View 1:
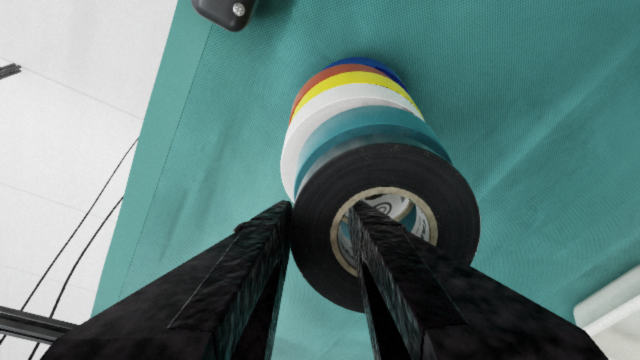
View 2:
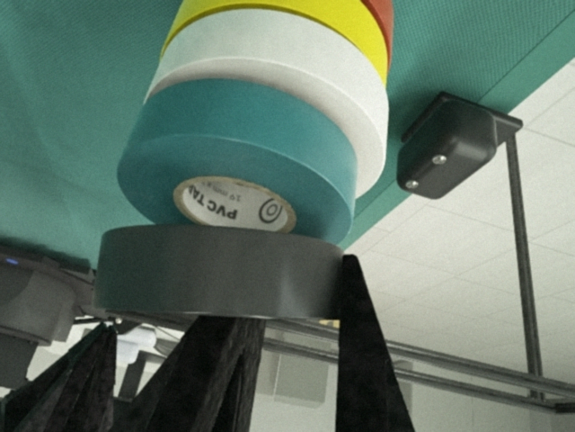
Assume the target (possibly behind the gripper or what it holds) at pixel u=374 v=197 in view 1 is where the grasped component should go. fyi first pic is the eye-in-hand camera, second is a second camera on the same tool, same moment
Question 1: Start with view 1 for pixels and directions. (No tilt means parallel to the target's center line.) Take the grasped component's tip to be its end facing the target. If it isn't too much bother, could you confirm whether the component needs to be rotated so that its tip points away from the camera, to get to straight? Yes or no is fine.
No
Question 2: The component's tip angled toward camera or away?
away
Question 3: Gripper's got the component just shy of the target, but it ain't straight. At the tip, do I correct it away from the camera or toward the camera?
Toward
